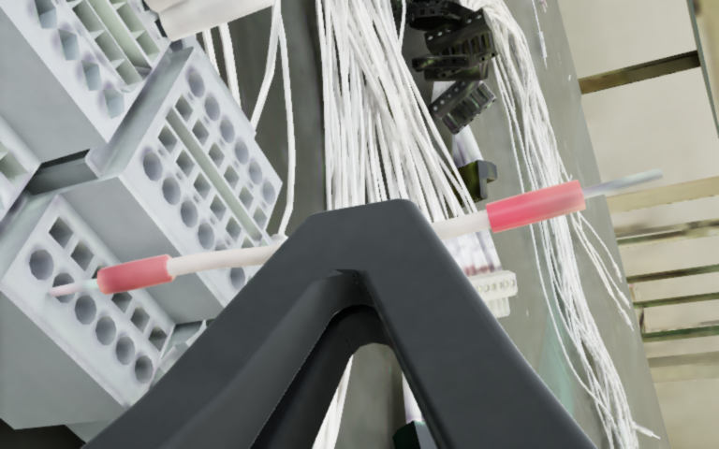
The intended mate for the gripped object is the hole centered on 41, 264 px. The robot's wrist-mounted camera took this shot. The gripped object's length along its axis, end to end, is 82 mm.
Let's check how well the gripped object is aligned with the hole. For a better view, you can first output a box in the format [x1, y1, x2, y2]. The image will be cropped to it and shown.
[0, 100, 310, 410]
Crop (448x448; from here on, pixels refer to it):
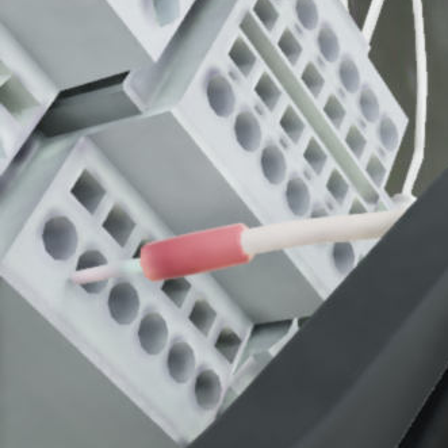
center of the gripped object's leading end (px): (74, 278)
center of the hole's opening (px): (60, 237)
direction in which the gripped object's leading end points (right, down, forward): [-0.96, 0.19, 0.21]
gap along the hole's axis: 1.0 mm
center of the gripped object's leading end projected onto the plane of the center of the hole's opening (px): (67, 279)
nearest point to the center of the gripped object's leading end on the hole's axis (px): (67, 236)

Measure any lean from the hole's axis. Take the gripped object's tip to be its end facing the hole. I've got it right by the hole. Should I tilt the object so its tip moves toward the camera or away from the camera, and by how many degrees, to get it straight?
Tip away from the camera, 11°
